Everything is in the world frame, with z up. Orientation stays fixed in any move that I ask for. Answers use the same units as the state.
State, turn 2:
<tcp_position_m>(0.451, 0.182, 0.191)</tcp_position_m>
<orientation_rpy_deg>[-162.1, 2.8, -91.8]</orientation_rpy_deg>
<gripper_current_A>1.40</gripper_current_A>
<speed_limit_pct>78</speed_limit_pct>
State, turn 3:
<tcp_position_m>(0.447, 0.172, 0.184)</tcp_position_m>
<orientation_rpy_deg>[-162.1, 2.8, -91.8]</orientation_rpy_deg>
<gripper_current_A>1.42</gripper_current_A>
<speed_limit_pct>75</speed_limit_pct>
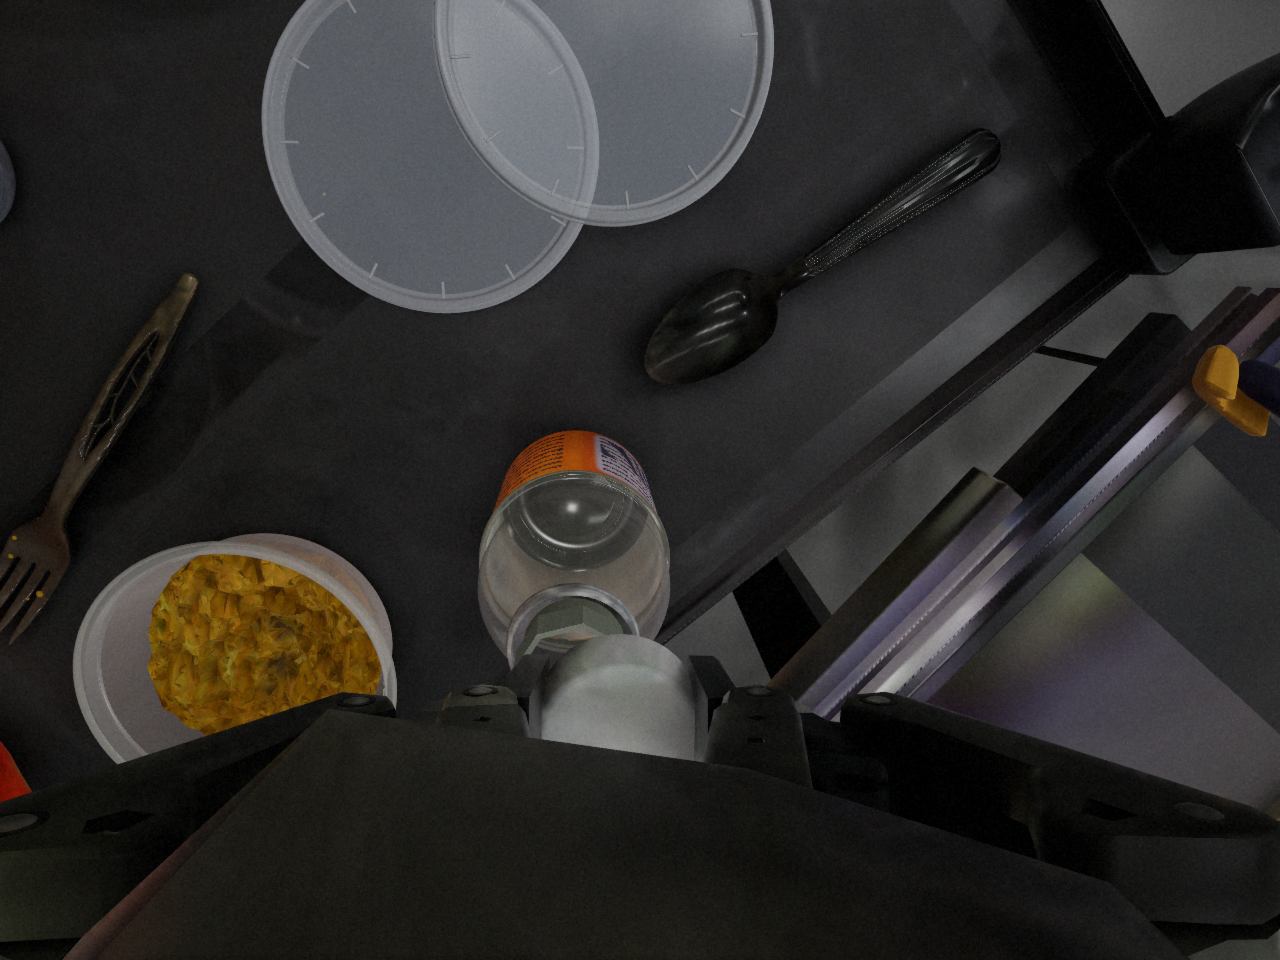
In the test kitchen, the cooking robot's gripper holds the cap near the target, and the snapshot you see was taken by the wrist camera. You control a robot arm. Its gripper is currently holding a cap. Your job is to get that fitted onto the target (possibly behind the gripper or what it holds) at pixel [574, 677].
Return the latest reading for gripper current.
1.42 A
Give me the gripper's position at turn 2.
(0.451, 0.182, 0.191)
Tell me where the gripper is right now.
(0.447, 0.172, 0.184)
